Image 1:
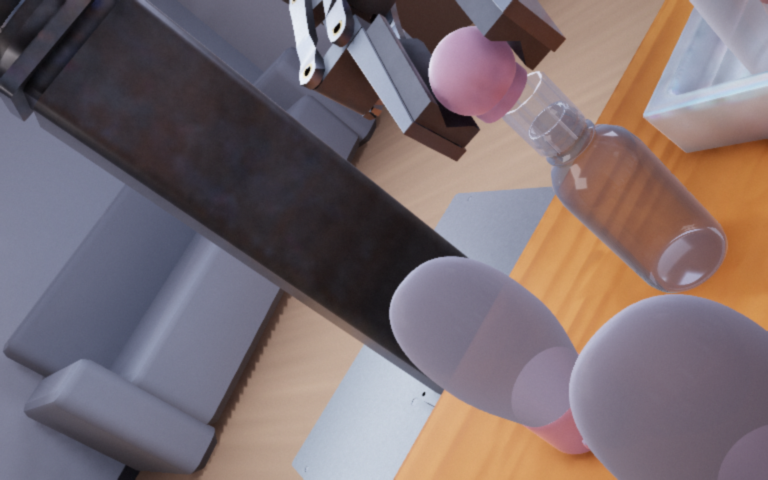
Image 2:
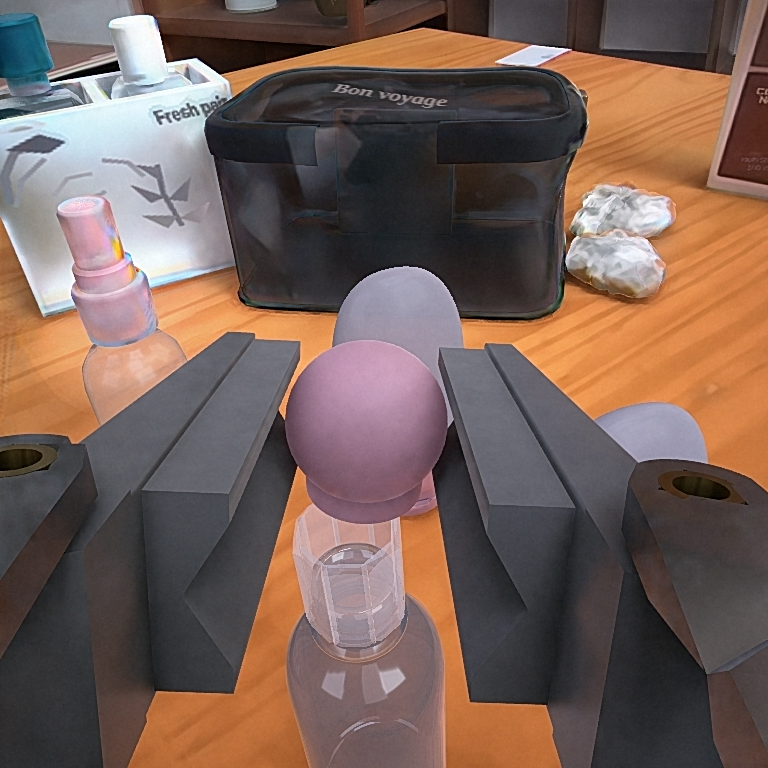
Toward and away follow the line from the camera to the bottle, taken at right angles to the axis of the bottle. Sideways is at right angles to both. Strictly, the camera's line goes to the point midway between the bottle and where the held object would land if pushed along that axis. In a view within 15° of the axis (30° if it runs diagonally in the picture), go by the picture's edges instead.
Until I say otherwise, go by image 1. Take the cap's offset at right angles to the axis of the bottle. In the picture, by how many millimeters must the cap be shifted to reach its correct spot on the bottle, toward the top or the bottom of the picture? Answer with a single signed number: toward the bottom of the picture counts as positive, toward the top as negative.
-3.8 mm
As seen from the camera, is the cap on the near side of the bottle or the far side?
near
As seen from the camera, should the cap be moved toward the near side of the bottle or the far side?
far
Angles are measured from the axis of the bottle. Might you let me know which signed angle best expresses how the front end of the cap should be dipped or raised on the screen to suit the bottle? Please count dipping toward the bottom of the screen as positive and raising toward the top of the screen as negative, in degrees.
+7°
